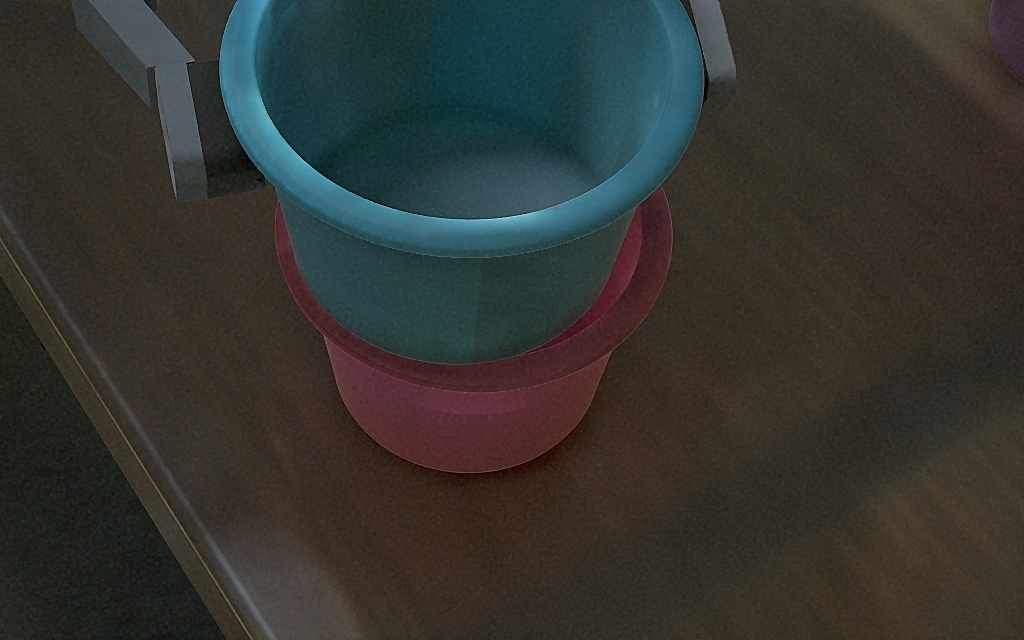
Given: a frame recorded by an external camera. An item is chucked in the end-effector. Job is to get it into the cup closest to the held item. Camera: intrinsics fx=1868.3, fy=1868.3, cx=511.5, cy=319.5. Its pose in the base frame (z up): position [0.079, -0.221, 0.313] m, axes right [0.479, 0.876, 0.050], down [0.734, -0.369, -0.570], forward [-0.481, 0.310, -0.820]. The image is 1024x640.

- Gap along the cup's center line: 2.4 mm
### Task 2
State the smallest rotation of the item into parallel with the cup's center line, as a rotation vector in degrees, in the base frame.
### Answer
[0, 0, 0]
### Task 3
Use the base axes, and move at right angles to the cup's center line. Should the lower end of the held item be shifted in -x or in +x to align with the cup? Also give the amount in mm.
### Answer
-x, 3.0 mm
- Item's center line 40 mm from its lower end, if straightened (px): [461, 77]
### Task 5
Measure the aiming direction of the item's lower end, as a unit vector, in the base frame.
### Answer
[-0.01, 0.00, -1.00]
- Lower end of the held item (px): [454, 232]
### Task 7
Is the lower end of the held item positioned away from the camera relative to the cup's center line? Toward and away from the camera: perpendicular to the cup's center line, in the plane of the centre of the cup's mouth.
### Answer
No
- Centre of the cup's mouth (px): [474, 217]
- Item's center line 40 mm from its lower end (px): [462, 78]
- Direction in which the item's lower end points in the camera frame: [-0.06, 0.57, 0.82]
